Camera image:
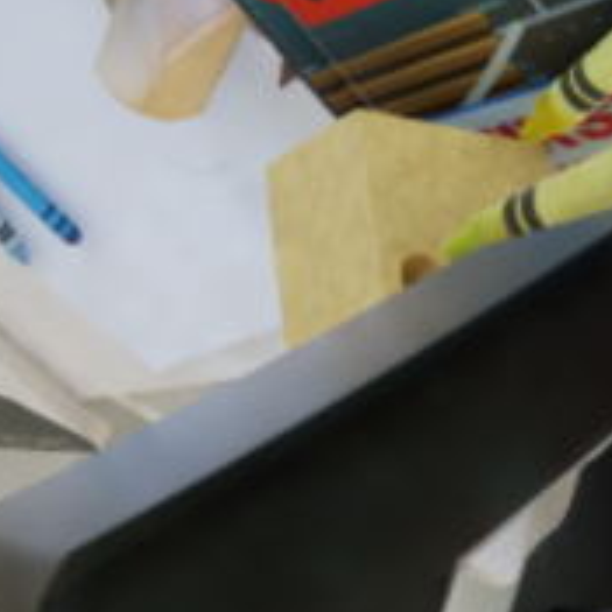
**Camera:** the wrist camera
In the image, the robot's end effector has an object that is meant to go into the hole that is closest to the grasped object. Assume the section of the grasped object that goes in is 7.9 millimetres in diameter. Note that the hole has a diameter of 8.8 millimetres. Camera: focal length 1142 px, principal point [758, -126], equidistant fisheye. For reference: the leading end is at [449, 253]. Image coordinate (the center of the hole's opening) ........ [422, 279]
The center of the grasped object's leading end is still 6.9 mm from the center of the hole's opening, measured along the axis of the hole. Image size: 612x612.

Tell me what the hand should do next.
Shift the object 1.9 mm toward the bottom of the picture and 1.3 mm to the near side. Then guide it straight in.
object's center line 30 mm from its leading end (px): [583, 193]
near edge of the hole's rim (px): [403, 287]
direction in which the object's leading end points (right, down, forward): [-0.78, 0.48, 0.41]
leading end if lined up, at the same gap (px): [449, 267]
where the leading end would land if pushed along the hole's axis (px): [422, 266]
